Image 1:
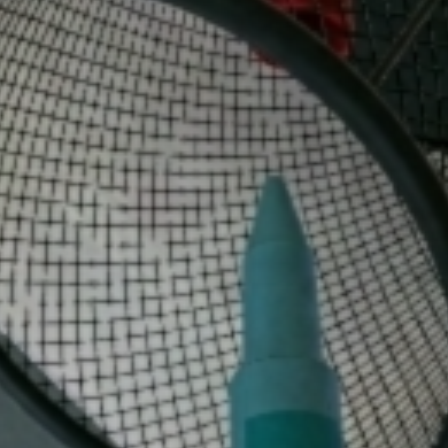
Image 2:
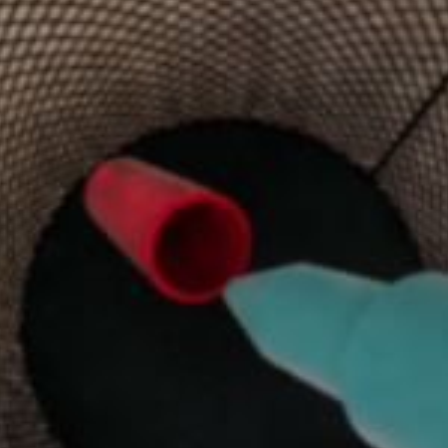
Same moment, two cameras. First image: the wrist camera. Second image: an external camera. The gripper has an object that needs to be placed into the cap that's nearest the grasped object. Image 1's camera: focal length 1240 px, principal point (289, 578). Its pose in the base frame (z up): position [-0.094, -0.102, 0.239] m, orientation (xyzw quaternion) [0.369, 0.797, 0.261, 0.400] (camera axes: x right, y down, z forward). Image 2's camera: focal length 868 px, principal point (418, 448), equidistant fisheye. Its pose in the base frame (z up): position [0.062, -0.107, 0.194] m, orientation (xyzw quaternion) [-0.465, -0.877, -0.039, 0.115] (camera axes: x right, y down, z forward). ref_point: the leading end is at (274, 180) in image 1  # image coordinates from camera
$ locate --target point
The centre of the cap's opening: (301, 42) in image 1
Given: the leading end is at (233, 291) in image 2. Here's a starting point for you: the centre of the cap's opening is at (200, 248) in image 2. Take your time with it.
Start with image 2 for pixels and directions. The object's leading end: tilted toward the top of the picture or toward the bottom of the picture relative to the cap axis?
down
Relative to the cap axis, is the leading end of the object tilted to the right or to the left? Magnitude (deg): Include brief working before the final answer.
Leading end at (233, 291)
30 mm back along its center line: (381, 349)
If it were straight, that would be at (363, 387)
The difference has a component of 21.3 px to the right
At about 9.86 px/mm, that's 21.3 / 9.86 = 2.2 mm
Its tail end leans asin(2.2 / 30) = 4° that way, so its leading end points to the left
=> 4 degrees left
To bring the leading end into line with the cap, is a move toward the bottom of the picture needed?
yes
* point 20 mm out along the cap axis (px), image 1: (305, 156)
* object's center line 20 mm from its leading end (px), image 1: (279, 292)
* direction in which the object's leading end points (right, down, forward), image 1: [-0.04, -0.94, 0.34]
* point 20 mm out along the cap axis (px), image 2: (256, 287)
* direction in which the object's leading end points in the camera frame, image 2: [-0.61, -0.32, 0.72]
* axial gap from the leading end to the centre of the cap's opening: 23.7 mm
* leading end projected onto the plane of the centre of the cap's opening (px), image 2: (169, 243)
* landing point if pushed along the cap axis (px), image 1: (271, 45)
